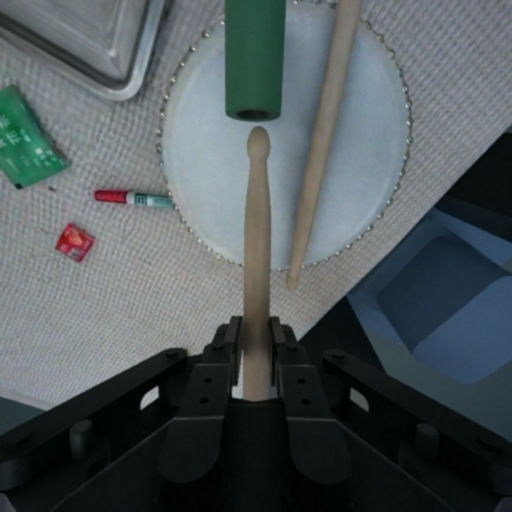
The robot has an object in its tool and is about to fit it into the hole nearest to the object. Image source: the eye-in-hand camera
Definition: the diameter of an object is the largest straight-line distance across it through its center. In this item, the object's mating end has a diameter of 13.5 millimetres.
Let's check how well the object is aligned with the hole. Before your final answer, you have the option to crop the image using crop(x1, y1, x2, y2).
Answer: crop(180, 80, 320, 220)
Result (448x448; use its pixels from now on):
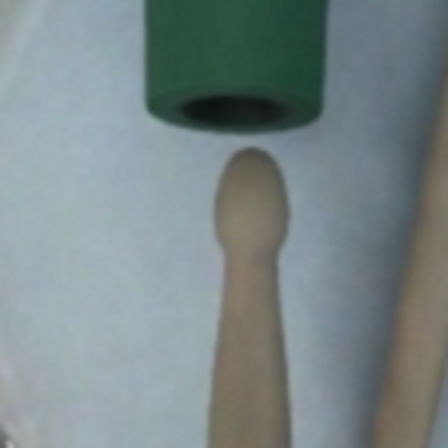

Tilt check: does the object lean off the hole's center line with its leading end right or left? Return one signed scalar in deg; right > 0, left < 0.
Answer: -1

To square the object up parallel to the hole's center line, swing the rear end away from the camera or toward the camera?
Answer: Away

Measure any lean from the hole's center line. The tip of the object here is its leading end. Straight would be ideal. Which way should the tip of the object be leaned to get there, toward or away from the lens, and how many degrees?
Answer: Toward the lens, 12°
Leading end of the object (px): (252, 151)
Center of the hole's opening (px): (234, 112)
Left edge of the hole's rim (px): (181, 110)
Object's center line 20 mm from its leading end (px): (250, 268)
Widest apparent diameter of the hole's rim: 106 px
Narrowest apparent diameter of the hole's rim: 30 px
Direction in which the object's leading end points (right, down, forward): [0.01, -1.00, -0.06]
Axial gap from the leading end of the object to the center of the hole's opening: 6 mm
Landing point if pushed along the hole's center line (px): (253, 112)
